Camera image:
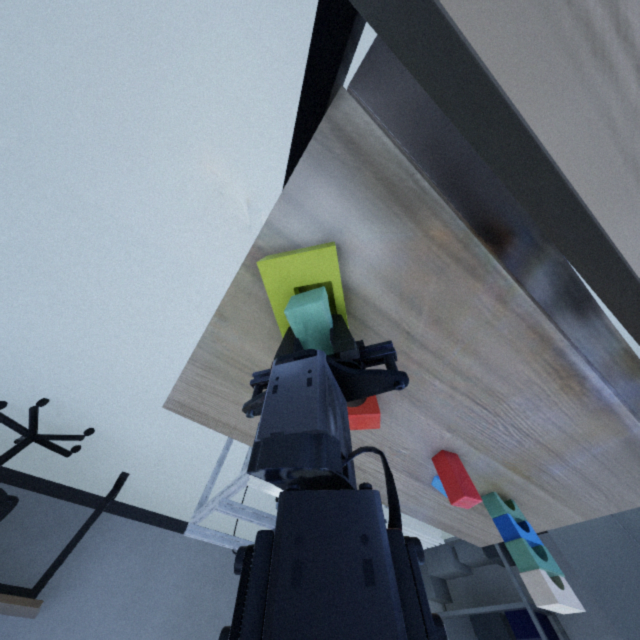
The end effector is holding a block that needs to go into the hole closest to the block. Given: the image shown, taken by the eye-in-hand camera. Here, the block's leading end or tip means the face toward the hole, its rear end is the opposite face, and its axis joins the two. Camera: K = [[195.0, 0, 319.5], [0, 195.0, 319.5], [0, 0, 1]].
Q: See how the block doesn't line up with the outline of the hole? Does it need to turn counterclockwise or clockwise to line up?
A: clockwise

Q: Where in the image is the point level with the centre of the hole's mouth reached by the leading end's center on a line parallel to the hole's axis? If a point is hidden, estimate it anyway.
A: (320, 320)

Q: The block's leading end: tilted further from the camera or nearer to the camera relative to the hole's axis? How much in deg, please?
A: 1° nearer

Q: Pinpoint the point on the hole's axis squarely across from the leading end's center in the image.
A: (319, 320)

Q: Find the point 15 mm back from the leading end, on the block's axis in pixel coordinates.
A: (318, 331)

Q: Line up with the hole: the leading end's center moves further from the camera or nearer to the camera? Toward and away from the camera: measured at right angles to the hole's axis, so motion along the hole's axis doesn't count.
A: nearer

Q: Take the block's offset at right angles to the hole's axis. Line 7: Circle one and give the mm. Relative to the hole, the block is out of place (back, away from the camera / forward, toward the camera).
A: Back, away from the camera, 2.0 mm

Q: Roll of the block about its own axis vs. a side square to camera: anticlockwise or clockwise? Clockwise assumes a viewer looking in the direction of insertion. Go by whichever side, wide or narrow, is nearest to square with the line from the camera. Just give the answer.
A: anticlockwise

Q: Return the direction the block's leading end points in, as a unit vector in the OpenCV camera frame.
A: [0.06, -0.48, 0.87]

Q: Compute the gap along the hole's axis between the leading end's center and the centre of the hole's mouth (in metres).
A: 0.0026

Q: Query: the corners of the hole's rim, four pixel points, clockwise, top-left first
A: (293, 287), (331, 280), (343, 345), (310, 350)

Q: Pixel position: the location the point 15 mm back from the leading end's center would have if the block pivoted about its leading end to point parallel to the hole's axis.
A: (319, 330)

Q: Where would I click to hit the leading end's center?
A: (319, 322)

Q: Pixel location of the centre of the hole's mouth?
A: (319, 318)
